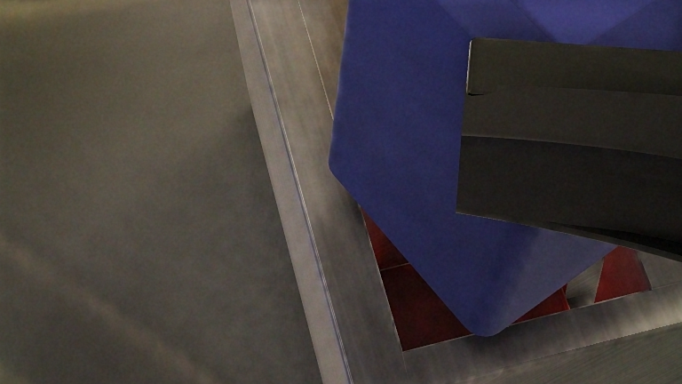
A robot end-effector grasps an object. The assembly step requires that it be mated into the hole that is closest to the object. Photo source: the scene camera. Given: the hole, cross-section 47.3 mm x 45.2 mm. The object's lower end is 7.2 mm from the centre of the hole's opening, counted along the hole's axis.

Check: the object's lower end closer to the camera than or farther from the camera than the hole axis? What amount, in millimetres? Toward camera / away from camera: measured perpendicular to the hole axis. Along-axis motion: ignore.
Closer, 0.3 mm
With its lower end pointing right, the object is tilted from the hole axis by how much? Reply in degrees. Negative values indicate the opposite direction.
-7
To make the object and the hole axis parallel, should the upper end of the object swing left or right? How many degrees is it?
Left, 7°
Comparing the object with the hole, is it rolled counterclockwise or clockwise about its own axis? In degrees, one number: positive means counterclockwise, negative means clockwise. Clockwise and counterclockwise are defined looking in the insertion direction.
24
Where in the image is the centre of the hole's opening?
[487, 205]
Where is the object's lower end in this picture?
[489, 187]
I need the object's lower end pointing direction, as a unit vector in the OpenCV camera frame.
[-0.07, 0.49, 0.87]
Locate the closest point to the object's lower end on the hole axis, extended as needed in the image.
[489, 186]
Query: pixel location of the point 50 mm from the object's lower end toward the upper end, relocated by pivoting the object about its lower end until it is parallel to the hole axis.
[501, 18]
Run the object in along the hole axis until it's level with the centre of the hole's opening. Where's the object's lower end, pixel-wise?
[488, 207]
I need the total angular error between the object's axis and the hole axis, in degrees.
7°
